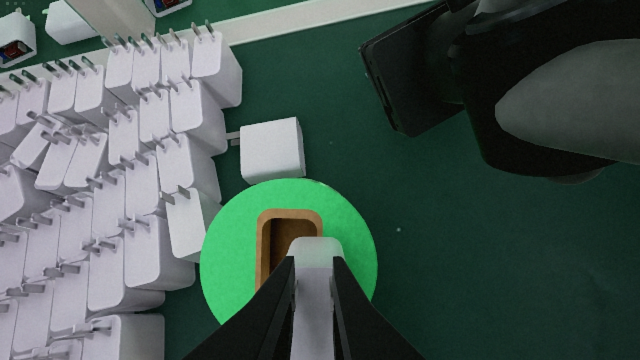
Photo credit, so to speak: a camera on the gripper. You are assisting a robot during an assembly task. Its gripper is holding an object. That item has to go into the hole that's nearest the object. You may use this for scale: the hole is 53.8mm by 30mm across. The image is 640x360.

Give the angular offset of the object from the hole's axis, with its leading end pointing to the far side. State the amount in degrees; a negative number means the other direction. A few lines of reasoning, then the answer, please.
Leading end at (315, 285)
50 mm back along its center line: (313, 334)
If it were straight, that would be at (314, 330)
The difference has a component of 3.7 px to the far side
At about 2.7 px/mm, that's 3.7 / 2.7 = 1.4 mm
Its rear end leans asin(1.4 / 50) = 2° that way, so its leading end points to the near side
=> -2

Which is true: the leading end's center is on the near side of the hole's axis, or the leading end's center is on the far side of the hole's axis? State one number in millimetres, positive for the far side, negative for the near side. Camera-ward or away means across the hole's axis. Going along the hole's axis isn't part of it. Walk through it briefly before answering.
Leading end at (315, 285), hole at (288, 267)
Gap along the axis ≈ 8.7 mm
Pushed straight in, it lands at (315, 280)
Its miss has a component of 7.2 px to the far side
Scale that way ≈ 1.83 px/mm
Offset = 7.2 / 1.83 = 3.9 mm
=> 3.9

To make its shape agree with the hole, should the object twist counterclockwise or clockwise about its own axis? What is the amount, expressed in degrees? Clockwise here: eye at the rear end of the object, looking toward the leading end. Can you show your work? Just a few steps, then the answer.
Across its leading end, its midline runs from (289, 285) to (341, 285)
Matched to the hole, that would run from (289, 284) to (341, 286)
So it's rolled about 1° counterclockwise
=> clockwise, 1 deg

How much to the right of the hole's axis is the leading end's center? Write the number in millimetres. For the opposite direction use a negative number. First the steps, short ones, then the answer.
Leading end at (315, 285), hole at (288, 267)
Gap along the axis ≈ 8.7 mm
Pushed straight in, it lands at (315, 280)
Its miss has a component of 29.2 px right
Scale that way ≈ 1.84 px/mm
Offset = 29.2 / 1.84 = 15.9 mm
=> 15.9

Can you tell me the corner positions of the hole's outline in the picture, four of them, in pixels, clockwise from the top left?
(262, 217), (317, 219), (314, 317), (259, 316)

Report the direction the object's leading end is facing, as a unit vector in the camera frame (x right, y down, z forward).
[0.00, -0.04, 1.00]

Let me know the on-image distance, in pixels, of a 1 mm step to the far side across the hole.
1.8

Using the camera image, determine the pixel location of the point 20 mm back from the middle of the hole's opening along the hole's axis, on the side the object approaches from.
(284, 279)

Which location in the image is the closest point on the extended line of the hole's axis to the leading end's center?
(286, 272)
